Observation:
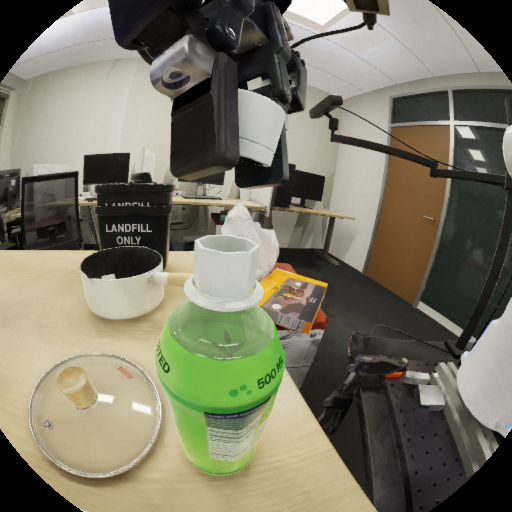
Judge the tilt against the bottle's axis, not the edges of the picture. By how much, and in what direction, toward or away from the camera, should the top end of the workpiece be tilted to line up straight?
2° away from the camera
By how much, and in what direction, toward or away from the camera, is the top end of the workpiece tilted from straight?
2° toward the camera
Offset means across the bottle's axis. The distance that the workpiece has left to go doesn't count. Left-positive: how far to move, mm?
-2.4 mm
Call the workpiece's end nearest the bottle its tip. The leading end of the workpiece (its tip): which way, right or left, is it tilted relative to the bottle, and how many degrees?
Left, 9°
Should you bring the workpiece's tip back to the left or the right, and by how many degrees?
The right, 9°
